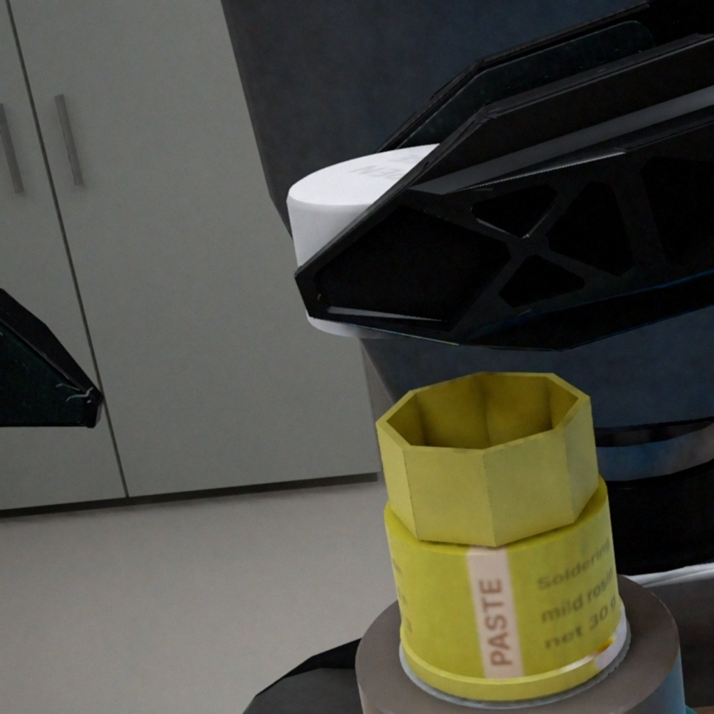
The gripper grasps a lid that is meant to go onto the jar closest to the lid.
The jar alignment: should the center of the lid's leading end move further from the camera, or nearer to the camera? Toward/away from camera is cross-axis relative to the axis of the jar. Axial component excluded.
further
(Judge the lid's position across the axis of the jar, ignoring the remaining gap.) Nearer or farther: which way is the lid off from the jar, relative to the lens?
Nearer
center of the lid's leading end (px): (432, 295)
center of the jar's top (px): (481, 409)
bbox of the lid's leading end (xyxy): [306, 257, 561, 338]
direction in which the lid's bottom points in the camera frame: [0.15, 0.93, 0.32]
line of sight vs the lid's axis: 74°
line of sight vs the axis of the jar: 68°
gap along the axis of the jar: 19.0 mm
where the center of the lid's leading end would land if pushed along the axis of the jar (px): (451, 423)
